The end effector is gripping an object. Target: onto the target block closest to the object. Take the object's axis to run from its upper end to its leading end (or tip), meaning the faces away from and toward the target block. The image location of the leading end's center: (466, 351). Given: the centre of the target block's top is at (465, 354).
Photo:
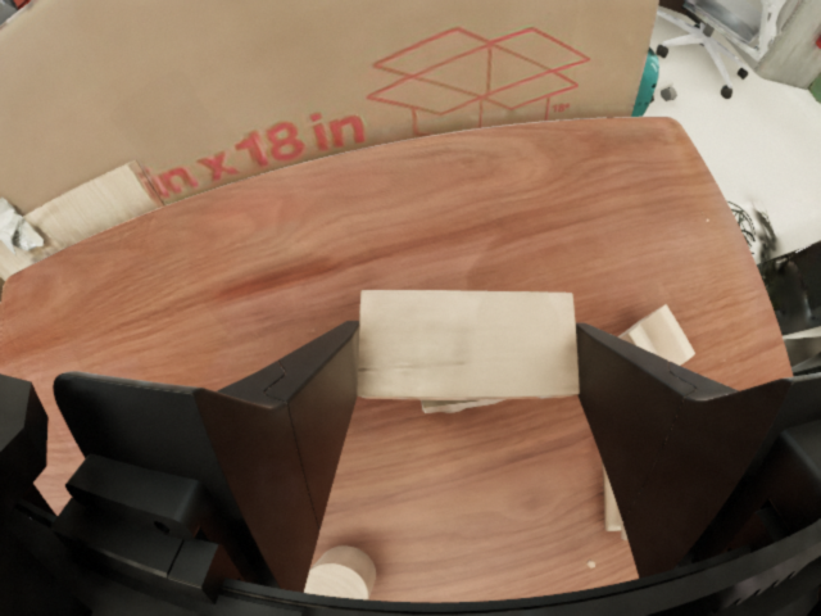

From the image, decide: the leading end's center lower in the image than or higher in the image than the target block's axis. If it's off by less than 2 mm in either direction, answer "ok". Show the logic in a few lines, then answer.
Leading end at (466, 351), target block at (465, 354)
Gap along the axis ≈ 1.5 mm
Pushed straight on, it lands at (465, 352)
Its miss has a component of 2.3 px toward the top of the picture
Scale that way ≈ 3.22 px/mm
Offset = 2.3 / 3.22 = 0.7 mm
=> ok
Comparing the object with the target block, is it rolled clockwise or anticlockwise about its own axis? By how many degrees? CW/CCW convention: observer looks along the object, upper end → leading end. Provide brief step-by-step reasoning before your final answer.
Across its leading end, its midline runs from (365, 350) to (561, 350)
Matched to the target block, that would run from (366, 364) to (559, 337)
So it's rolled about 8° clockwise
=> Clockwise, 8°
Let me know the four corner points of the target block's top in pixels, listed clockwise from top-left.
(410, 314), (504, 302), (521, 395), (422, 410)
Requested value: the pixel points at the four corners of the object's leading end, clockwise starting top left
(367, 303), (557, 305), (562, 397), (364, 398)
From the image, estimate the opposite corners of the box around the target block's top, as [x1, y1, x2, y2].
[410, 302, 521, 410]
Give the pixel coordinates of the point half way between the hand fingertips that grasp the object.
(464, 339)
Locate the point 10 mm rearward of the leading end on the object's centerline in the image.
(469, 345)
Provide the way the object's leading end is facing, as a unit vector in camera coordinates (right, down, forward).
[0.03, 0.26, 0.96]
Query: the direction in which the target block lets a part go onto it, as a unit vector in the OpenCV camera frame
[0.03, 0.30, 0.95]
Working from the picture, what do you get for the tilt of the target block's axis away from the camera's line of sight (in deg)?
13°
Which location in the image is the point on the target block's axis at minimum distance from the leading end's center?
(466, 353)
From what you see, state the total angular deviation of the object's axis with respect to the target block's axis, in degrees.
2°
